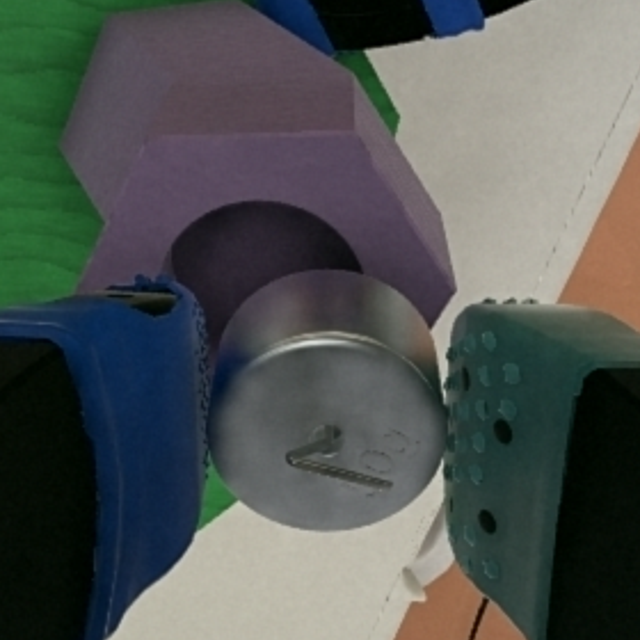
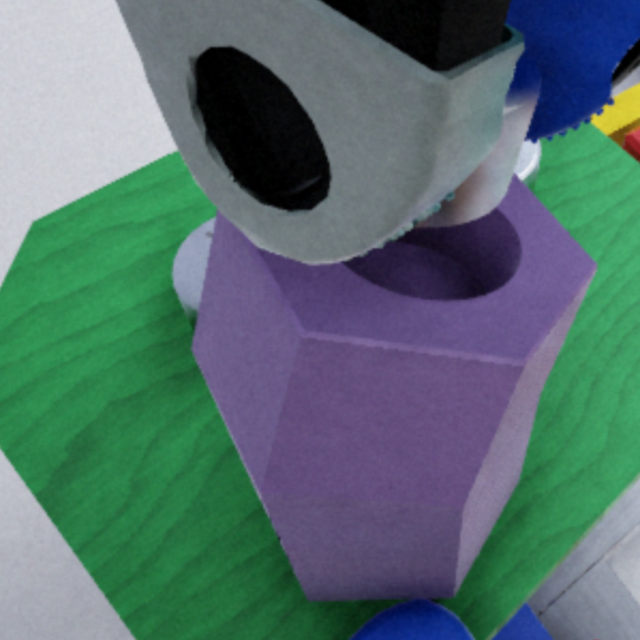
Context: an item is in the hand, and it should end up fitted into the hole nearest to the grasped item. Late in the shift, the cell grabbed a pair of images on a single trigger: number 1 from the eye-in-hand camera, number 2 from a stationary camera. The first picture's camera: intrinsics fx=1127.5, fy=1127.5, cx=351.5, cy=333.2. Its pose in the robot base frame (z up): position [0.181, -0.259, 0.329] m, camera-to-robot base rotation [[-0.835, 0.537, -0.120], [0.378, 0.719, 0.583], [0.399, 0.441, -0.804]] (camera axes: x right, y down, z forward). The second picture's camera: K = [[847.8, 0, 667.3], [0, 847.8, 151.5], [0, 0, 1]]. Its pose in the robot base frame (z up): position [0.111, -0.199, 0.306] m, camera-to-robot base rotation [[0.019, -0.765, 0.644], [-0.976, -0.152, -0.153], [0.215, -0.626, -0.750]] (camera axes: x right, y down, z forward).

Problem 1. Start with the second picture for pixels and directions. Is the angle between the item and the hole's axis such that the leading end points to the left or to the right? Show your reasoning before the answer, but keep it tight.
Leading end at (399, 162)
10 mm back along its center line: (419, 86)
If it were straight, that would be at (421, 87)
The difference has a component of 2.6 px to the left
At about 9.74 px/mm, that's 2.6 / 9.74 = 0.3 mm
Its back end leans asin(0.3 / 10) = 2° that way, so its leading end points to the right
Answer: Right
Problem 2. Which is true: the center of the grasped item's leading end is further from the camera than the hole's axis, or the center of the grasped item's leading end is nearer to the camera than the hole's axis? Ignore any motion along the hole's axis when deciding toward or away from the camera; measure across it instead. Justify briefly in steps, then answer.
The second picture: leading end at (399, 162), hole at (425, 231)
The first picture: leading end at (327, 365), hole at (262, 298)
Let g be the gap along the axis, d the offset away from the second picture's camera, and s the offset to the right in the second picture
s ≈ -5.2 mm
In the second picture it looks 6.5 mm out along the axis: 0.8 g + 0.6 d + 0.02 s = 6.5
In the first picture it looks 8.2 mm across the axis (right is positive): -0.83 d - 0.56 s = 8.2
Solving: g = 13.0 mm, d = -6.4 mm
Answer: Nearer
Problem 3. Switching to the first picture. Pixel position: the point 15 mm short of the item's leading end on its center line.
(327, 441)
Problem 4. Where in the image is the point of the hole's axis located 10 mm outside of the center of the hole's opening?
(257, 336)
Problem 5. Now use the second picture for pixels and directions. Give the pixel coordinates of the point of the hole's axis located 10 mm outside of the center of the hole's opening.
(446, 167)
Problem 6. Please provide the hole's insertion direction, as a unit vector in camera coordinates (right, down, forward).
[-0.38, 0.82, 0.44]
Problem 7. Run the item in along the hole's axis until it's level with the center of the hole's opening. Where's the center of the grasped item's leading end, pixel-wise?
(373, 251)
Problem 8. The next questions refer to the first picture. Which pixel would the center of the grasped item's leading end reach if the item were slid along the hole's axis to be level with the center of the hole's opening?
(328, 313)
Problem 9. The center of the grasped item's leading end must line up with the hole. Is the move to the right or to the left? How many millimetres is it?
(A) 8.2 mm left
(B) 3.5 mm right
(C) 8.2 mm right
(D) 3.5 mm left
A
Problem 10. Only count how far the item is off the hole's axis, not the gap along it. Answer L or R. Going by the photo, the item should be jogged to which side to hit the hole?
L
